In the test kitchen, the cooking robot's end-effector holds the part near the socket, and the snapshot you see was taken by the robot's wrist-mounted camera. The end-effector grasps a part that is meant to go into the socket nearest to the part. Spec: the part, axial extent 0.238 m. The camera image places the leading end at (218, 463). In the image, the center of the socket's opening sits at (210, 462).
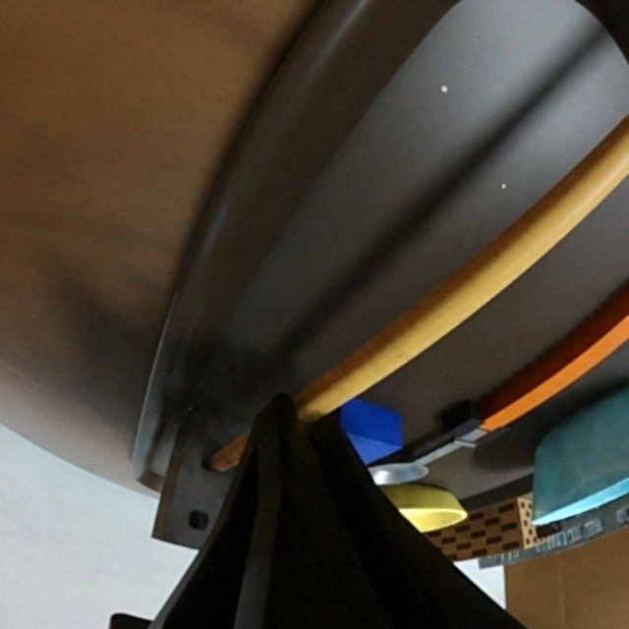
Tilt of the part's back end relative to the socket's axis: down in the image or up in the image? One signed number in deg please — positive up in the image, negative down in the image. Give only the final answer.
0.8

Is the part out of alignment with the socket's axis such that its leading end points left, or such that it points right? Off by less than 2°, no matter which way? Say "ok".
ok

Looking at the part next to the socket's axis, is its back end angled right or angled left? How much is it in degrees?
0.5° right
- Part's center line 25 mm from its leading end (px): (241, 449)
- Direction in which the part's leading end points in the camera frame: [-0.56, 0.57, 0.60]
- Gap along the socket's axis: 1 mm
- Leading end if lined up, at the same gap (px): (210, 461)
